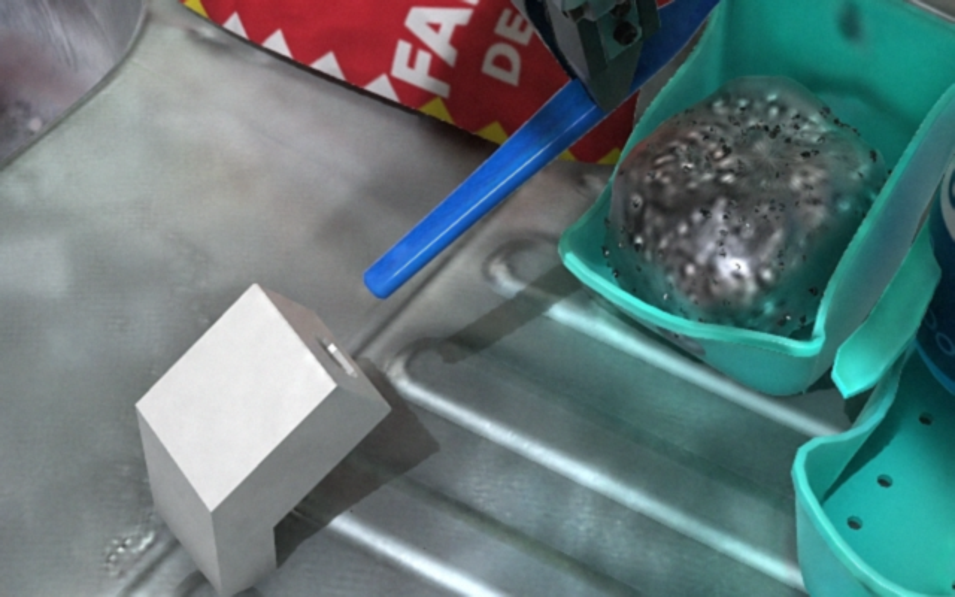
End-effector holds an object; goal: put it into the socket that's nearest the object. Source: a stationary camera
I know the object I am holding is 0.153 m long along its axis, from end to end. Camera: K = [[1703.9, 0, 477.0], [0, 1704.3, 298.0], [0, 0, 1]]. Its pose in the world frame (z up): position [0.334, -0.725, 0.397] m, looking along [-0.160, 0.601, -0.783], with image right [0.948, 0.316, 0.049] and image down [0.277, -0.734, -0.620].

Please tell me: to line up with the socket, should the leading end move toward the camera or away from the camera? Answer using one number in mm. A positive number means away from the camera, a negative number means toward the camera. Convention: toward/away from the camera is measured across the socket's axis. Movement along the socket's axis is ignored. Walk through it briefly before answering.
Leading end at (370, 290), socket at (334, 354)
Gap along the axis ≈ 17.2 mm
Pushed straight in, it lands at (321, 339)
Its miss has a component of 1.7 px away from the camera
Scale that way ≈ 0.85 px/mm
Offset = 1.7 / 0.85 = 2.0 mm
Answer: -2.0
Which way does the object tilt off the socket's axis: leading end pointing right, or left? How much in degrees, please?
3° left
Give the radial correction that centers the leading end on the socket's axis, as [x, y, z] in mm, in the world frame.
[4.5, -2.8, -0.7]
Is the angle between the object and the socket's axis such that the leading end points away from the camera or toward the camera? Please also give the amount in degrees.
6° toward
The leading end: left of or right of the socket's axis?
Left
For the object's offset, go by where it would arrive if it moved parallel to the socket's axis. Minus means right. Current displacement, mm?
4.9 mm
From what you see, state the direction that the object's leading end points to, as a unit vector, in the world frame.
[-0.53, -0.71, -0.47]
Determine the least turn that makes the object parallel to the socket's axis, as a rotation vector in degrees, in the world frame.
[5, -4, 0]
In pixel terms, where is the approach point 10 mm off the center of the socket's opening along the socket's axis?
(362, 326)
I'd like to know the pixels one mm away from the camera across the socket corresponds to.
0.9
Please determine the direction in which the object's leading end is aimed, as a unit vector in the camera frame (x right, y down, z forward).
[-0.75, 0.66, 0.03]
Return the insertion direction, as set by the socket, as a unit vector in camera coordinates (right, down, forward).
[-0.70, 0.70, 0.13]
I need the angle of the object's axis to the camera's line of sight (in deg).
86
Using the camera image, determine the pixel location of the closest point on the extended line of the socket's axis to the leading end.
(383, 305)
